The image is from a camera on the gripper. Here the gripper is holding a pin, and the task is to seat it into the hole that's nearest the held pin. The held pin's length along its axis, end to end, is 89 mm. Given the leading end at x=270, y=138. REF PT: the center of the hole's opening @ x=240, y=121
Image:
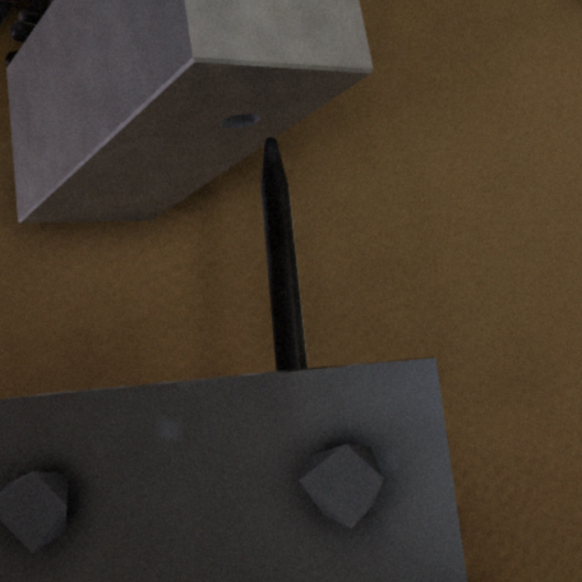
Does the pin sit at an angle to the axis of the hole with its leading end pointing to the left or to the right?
Right

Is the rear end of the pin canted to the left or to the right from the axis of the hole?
Left

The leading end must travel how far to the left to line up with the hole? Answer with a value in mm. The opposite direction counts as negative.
4.6

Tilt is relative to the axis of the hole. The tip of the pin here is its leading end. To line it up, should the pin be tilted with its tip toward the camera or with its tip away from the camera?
Tilt it 6.6° with its tip toward the camera.

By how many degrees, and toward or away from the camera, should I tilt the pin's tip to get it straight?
6.6 degrees, toward the camera.
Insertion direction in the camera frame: [-0.14, -0.94, 0.32]
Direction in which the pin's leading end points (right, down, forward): [-0.06, -0.90, 0.42]
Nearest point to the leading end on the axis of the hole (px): x=243, y=141
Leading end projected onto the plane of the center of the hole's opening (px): x=266, y=117
